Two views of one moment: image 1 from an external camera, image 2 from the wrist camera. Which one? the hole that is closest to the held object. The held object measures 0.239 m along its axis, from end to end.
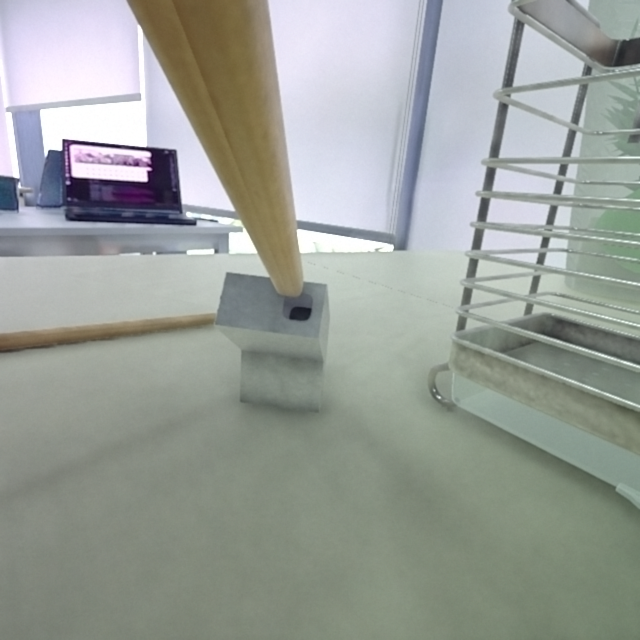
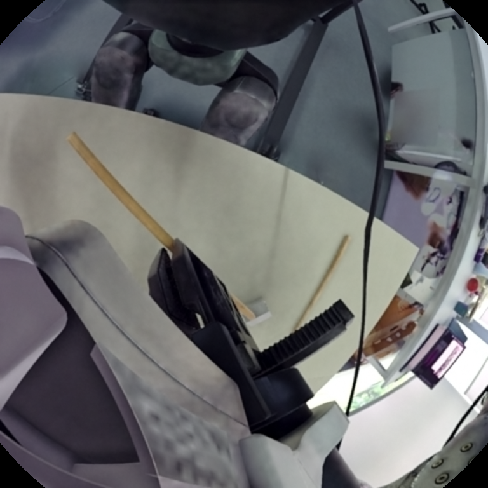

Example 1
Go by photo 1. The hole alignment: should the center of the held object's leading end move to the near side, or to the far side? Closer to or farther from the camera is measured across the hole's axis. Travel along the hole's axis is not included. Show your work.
Photo 1: leading end at (290, 284), hole at (297, 306)
Photo 2: leading end at (252, 316), hole at (248, 314)
Let g be the gap along the axis, d the offset away from photo 1's camera, and s the offset to the right in photo 1
s ≈ 0.0 mm
In photo 1 it looks 6.6 mm out along the axis: 0.32 g + 0.95 d = 6.6
In photo 2 it looks -5.2 mm out along the axis: 0.25 g - 0.96 d - 0.09 s = -5.2
Solving: g = 2.6 mm, d = 6.1 mm
Answer: near side
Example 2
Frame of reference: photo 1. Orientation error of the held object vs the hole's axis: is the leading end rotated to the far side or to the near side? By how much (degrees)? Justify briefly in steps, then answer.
Leading end at (290, 284)
50 mm back along its center line: (272, 224)
If it were straight, that would be at (256, 179)
The difference has a component of 45.3 px to the near side
At about 5.15 px/mm, that's 45.3 / 5.15 = 8.8 mm
Its tail end leans asin(8.8 / 50) = 10° that way, so its leading end points to the far side
Answer: 10° to the far side
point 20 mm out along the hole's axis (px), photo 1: (289, 281)
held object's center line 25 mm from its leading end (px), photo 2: (245, 311)
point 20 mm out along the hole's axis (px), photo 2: (245, 311)
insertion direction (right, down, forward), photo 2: [0.21, 0.47, 0.86]
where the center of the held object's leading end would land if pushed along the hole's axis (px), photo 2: (252, 317)
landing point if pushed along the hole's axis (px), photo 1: (291, 288)
